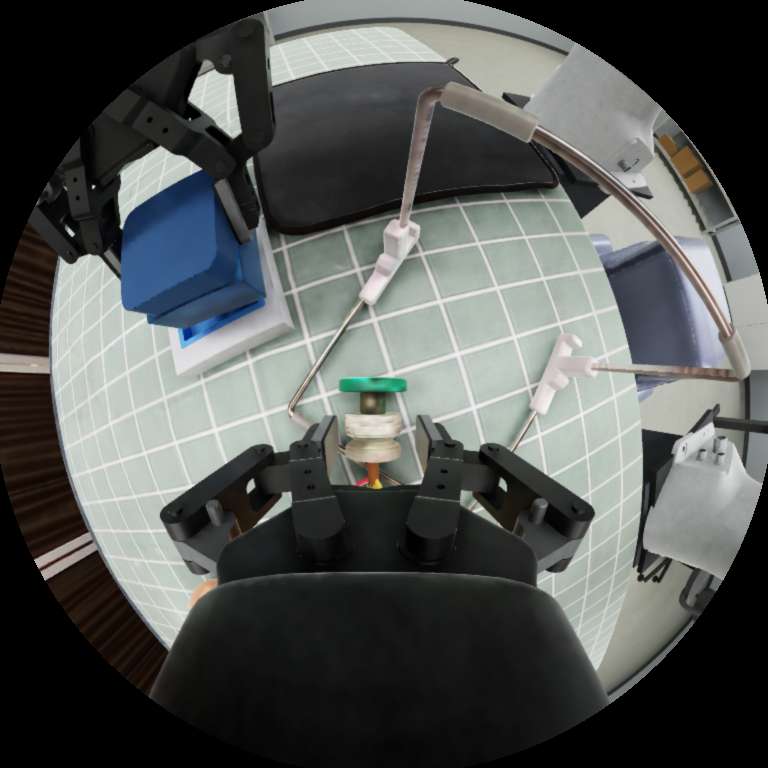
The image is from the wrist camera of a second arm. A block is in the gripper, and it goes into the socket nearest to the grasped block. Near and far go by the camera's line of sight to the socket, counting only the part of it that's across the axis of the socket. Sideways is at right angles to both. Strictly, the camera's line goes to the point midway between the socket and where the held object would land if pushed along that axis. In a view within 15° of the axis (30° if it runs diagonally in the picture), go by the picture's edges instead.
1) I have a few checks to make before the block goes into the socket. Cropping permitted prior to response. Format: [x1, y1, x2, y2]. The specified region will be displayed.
[100, 160, 320, 380]
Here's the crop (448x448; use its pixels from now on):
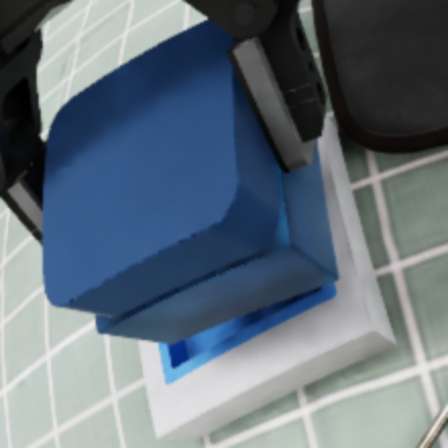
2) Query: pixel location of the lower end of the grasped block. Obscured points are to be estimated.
[235, 221]
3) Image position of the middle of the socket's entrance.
[225, 249]
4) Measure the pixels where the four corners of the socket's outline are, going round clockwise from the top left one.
[152, 220], [289, 138], [322, 289], [172, 370]
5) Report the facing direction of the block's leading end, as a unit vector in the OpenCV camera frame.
[-0.11, -0.09, 0.99]
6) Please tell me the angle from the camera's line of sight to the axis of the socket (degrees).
42 deg
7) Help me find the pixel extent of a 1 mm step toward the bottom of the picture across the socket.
2.9
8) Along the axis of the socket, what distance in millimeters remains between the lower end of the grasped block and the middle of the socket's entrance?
14.2 mm
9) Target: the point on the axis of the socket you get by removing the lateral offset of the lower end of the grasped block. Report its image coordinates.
[203, 235]
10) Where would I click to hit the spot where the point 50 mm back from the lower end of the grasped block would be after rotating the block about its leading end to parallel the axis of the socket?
[139, 152]
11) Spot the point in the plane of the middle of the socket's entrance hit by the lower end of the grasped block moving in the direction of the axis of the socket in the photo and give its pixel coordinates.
[256, 237]
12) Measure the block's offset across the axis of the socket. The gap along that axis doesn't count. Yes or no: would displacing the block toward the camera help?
No
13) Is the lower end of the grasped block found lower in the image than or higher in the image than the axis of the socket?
Higher
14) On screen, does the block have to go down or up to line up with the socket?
Down
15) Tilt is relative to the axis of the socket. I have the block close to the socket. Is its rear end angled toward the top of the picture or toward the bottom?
Bottom
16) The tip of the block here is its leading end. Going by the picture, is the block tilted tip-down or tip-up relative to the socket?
tip-up
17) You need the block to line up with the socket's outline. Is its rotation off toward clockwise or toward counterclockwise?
It's off toward clockwise.
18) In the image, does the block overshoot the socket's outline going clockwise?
Yes.
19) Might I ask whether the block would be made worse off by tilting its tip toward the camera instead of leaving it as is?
No
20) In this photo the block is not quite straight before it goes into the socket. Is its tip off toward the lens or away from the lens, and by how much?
Away from the lens, 7°
